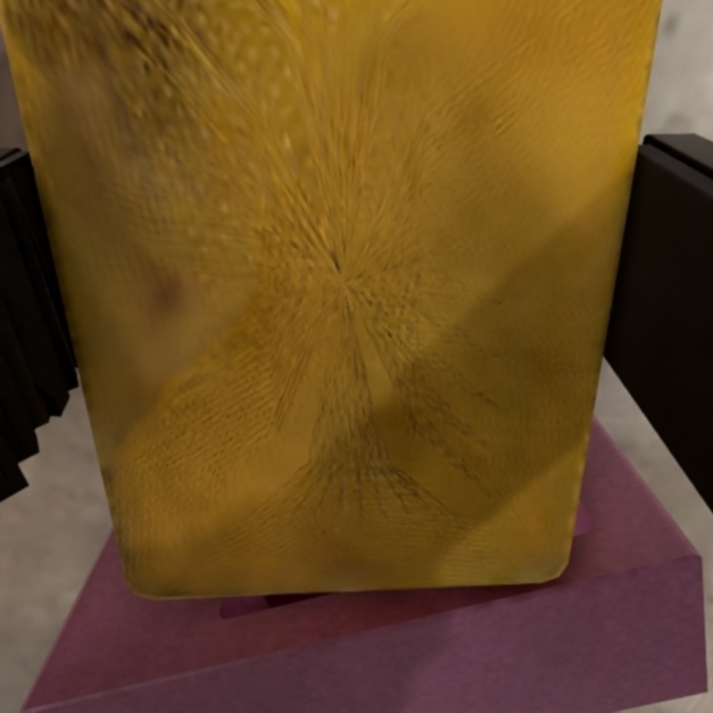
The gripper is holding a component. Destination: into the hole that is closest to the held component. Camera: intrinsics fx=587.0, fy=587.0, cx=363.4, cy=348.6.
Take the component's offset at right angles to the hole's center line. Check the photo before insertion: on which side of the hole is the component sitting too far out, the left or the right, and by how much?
The left, 9.4 mm
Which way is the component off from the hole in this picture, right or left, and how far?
Left, 9.4 mm
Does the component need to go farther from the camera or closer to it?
Farther from the camera, by 9.5 mm.
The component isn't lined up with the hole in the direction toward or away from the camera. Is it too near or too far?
Too near
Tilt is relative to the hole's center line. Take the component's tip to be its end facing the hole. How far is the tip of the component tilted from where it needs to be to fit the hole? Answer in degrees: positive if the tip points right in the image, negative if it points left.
-15°
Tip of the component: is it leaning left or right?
Left.
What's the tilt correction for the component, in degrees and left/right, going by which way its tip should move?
15° right
